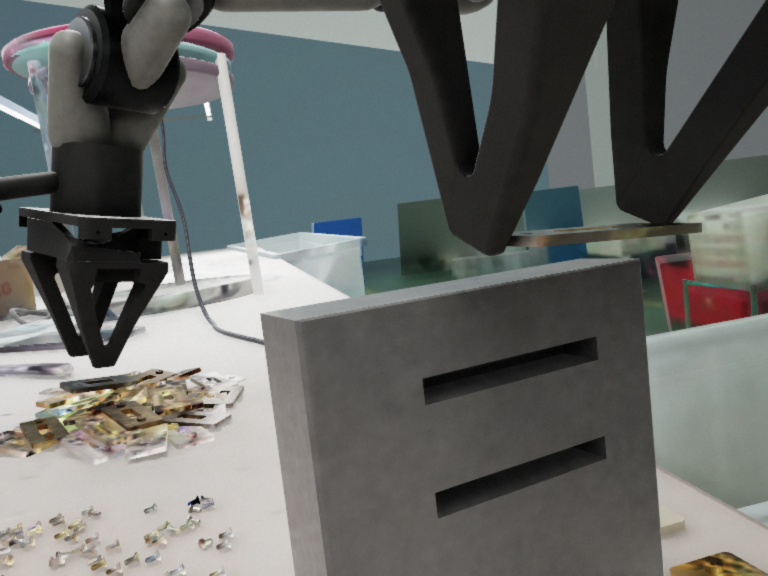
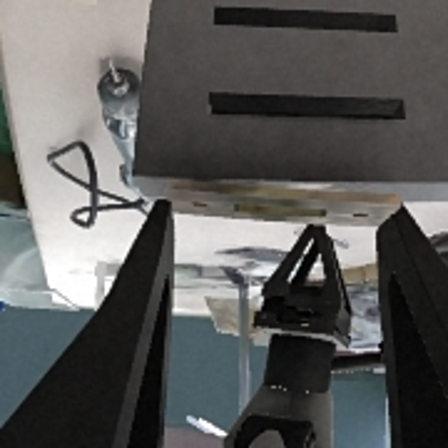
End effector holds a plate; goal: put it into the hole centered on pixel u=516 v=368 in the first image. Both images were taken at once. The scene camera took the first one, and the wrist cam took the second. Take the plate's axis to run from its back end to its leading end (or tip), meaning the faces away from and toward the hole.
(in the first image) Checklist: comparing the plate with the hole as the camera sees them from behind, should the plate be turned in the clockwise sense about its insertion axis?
No
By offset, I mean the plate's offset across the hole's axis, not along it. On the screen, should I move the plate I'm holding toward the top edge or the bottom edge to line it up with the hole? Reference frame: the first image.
bottom
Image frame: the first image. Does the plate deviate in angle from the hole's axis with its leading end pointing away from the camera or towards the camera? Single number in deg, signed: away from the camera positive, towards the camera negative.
-1
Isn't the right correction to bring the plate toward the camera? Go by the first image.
Yes
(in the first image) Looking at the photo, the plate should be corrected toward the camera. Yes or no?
Yes
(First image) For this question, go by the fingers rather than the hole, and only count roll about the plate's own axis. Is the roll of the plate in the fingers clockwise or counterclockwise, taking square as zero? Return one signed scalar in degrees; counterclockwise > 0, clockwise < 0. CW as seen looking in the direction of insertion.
-4
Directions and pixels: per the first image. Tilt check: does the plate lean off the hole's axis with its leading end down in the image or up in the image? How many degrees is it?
2 degrees up
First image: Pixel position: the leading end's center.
(553, 233)
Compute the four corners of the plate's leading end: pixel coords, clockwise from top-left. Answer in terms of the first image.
(468, 235), (627, 223), (627, 231), (468, 245)
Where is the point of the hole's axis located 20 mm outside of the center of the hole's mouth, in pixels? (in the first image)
(580, 382)
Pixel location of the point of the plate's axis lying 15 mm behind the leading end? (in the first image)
(606, 233)
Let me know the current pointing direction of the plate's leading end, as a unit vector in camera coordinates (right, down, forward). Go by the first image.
[-0.49, -0.07, 0.87]
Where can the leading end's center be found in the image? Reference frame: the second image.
(277, 217)
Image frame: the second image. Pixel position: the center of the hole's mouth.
(308, 106)
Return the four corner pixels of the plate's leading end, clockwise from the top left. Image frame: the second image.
(174, 204), (380, 218), (380, 227), (173, 213)
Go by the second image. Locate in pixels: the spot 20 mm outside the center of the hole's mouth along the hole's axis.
(319, 72)
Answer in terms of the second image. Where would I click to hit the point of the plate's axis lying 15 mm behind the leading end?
(282, 200)
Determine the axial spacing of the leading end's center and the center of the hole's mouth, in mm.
7.2
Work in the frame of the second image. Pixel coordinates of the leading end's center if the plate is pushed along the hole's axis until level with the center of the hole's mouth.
(275, 223)
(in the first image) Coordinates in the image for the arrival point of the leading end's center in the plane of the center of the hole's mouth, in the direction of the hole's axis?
(532, 234)
